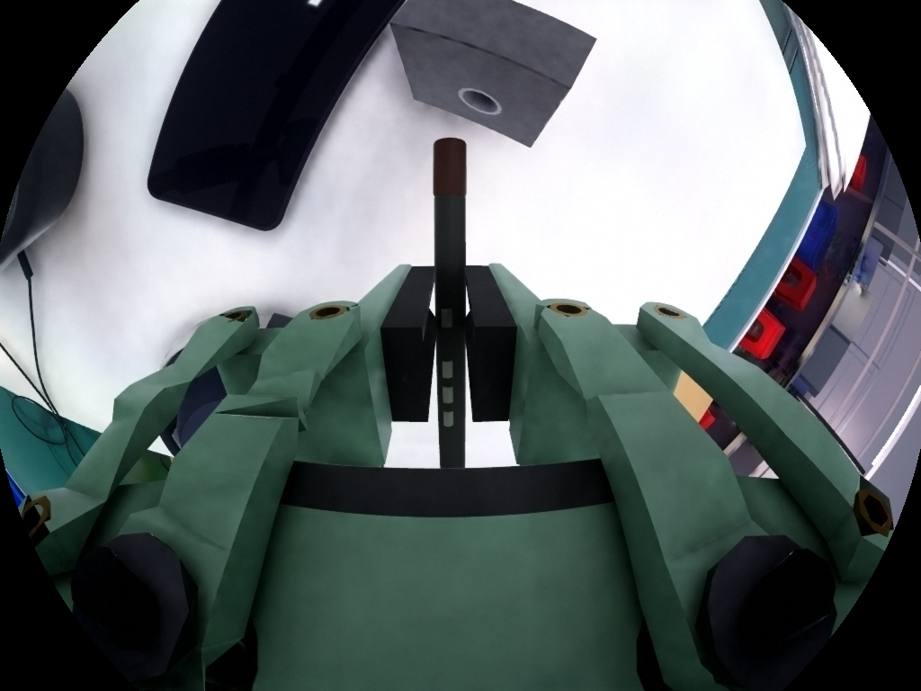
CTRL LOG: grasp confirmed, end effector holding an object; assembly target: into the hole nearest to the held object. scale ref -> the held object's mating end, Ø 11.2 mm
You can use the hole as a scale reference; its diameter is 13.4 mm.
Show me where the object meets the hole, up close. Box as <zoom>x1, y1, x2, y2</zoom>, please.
<zoom>290, 50, 500, 260</zoom>
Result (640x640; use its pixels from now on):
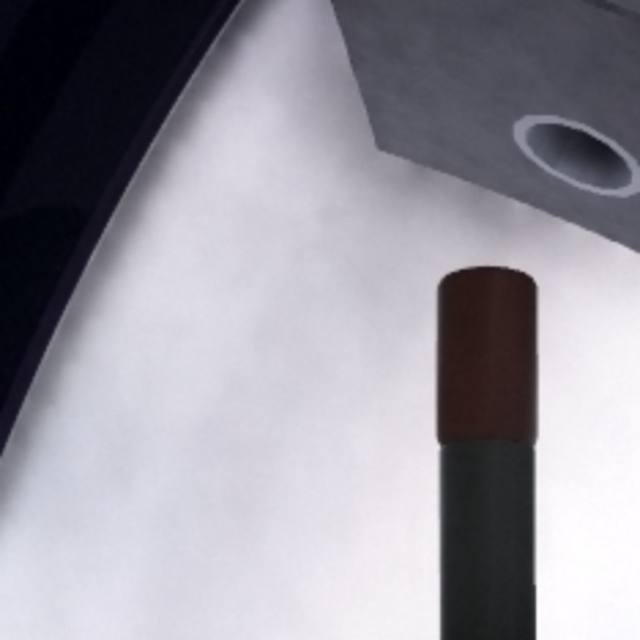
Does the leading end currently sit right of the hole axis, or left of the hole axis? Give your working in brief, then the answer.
Leading end at (487, 278), hole at (578, 156)
Gap along the axis ≈ 19.0 mm
Pushed straight in, it lands at (560, 148)
Its miss has a component of 19.6 px left
Scale that way ≈ 8.75 px/mm
Offset = 19.6 / 8.75 = 2.2 mm
Answer: left
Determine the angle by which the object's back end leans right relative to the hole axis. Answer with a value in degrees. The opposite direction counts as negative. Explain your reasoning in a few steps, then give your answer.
Leading end at (487, 278)
30 mm back along its center line: (487, 537)
If it were straight, that would be at (367, 513)
The difference has a component of 117.7 px right
At about 9.16 px/mm, that's 117.7 / 9.16 = 12.8 mm
Its back end leans asin(12.8 / 30) = 25° that way, so its leading end points left
Answer: 25
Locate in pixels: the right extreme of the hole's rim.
(630, 183)
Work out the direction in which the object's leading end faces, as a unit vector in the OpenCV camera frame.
[0.00, -0.96, -0.28]
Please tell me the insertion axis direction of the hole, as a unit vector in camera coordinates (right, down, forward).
[0.43, -0.87, -0.24]
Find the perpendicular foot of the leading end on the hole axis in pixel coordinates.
(505, 286)
